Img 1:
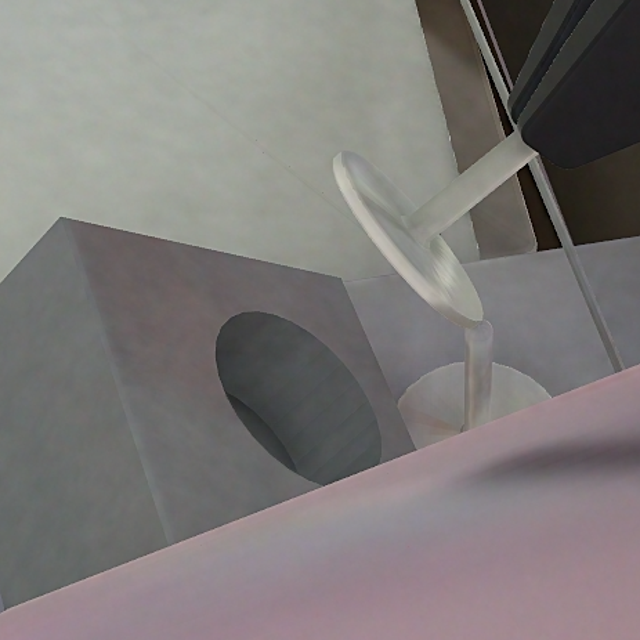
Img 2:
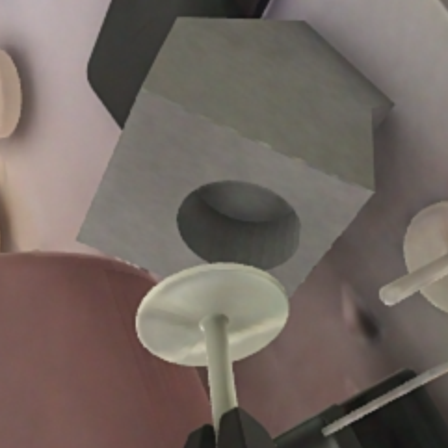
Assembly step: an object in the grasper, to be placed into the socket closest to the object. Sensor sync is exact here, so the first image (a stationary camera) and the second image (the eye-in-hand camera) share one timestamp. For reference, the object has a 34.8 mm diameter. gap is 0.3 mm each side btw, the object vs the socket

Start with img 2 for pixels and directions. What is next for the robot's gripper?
Tilt the object's rear end 16° to the left, pivoting on its leading end. Move the object 1.9 mm to the right and 7.0 mm further from the camera. Then guide it straight in.
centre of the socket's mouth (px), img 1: (299, 397)
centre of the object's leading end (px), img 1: (402, 242)
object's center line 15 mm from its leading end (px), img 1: (475, 184)
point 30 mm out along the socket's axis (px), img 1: (415, 292)
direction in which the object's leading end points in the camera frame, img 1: [-0.73, 0.63, 0.25]
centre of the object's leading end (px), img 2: (213, 313)
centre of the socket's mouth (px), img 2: (238, 228)
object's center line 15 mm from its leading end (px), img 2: (220, 373)
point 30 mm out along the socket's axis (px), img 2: (220, 318)
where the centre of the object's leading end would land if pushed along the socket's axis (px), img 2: (235, 209)
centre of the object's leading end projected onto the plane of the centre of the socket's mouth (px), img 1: (272, 364)
